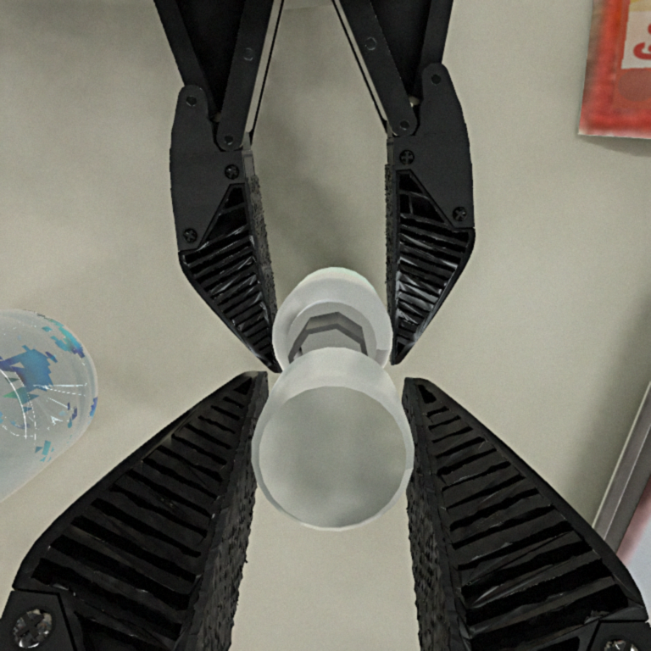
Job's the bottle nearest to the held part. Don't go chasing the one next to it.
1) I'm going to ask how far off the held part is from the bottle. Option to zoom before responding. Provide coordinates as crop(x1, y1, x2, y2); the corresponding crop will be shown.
crop(190, 260, 460, 530)
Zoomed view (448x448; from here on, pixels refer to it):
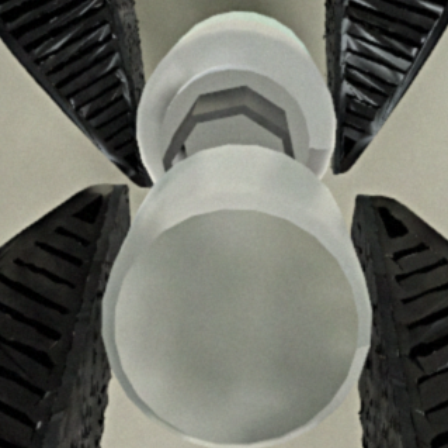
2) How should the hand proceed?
Shift the held part 1.7 mm to the left and 3.0 mm toward the top of the picture. Then slide it straight on.
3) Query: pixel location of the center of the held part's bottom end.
[239, 251]
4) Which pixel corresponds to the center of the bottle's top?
[231, 172]
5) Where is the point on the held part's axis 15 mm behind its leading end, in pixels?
[237, 290]
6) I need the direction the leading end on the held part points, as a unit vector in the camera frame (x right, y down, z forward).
[0.03, -0.14, 0.99]
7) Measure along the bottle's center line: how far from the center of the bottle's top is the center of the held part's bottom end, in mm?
Unclear when looking along the axis: about 22 to 39 mm. A look from the side would settle it.
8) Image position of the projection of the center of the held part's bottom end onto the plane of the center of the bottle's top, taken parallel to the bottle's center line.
[242, 191]
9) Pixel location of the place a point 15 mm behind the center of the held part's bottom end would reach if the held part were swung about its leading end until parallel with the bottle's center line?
[237, 291]
